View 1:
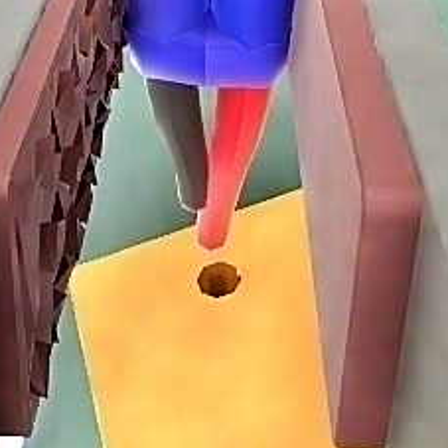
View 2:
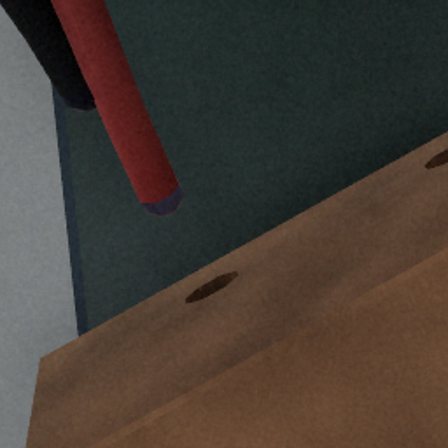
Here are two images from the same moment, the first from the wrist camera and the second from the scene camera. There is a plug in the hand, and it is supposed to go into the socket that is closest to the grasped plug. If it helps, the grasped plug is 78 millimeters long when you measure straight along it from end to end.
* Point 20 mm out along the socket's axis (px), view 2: (124, 137)
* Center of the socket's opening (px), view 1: (218, 279)
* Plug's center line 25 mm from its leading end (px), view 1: (214, 171)
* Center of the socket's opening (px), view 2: (211, 287)
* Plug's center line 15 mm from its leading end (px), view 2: (113, 101)
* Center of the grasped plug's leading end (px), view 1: (211, 241)
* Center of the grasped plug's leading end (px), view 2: (169, 211)
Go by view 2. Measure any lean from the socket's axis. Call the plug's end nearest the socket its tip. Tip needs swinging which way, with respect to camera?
Toward the camera.
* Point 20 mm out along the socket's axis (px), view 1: (200, 200)
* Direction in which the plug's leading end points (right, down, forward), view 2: [0.31, 0.68, 0.66]
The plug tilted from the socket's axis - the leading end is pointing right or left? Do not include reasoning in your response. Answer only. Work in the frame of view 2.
Left
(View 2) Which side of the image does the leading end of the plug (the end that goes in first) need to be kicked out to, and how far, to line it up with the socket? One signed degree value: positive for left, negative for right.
-3°
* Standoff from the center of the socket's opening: 10.2 mm
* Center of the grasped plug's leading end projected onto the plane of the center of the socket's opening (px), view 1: (220, 280)
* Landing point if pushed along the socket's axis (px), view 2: (213, 286)
